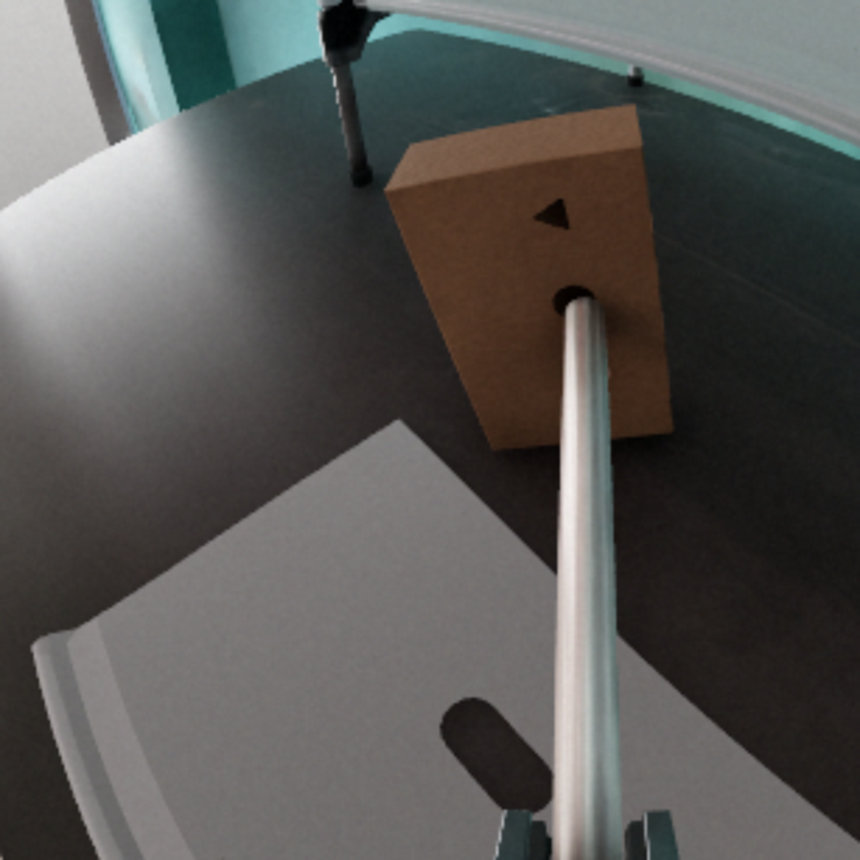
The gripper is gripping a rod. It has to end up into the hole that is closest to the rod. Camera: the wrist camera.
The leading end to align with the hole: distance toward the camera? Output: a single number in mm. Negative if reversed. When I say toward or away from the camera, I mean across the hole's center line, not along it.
2.8
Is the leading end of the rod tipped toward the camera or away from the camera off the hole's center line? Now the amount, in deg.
Away, 1°
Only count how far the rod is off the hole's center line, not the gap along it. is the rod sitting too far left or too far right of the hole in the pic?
too far right
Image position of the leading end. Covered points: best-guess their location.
(585, 312)
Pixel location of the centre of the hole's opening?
(574, 302)
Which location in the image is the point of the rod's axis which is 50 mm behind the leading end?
(585, 446)
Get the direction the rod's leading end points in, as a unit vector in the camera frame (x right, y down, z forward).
[0.00, -0.72, 0.70]
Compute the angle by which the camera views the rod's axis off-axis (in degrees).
38°
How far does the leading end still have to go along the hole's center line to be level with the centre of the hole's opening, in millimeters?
1.2 mm
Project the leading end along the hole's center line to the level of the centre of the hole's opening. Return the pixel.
(585, 310)
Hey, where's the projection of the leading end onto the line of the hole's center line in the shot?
(574, 305)
